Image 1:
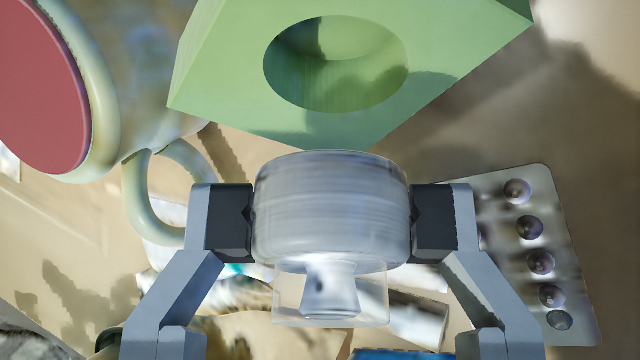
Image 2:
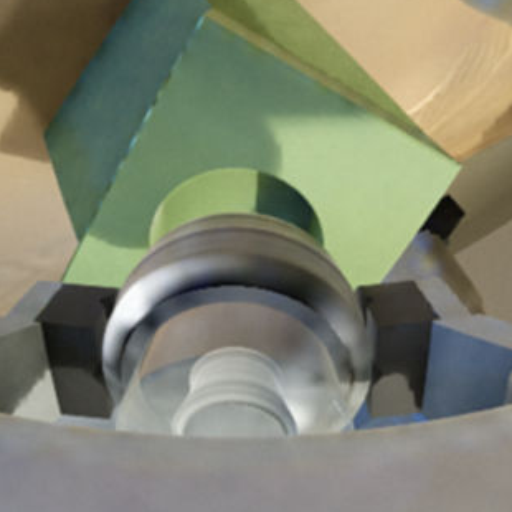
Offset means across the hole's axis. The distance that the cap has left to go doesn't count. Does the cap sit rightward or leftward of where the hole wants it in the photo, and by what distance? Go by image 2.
Rightward, 0.9 mm
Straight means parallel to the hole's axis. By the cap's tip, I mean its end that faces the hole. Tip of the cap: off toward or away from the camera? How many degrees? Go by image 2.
Away, 7.3°
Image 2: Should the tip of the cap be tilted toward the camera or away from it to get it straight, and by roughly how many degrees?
Toward the camera, 7.3°
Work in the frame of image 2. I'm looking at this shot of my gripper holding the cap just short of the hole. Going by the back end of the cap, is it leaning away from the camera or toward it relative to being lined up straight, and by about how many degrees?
Toward the camera, 7.3°
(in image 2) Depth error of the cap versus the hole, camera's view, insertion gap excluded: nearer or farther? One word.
nearer
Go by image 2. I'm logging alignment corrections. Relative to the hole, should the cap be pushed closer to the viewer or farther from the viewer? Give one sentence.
It should be pushed farther from the viewer.
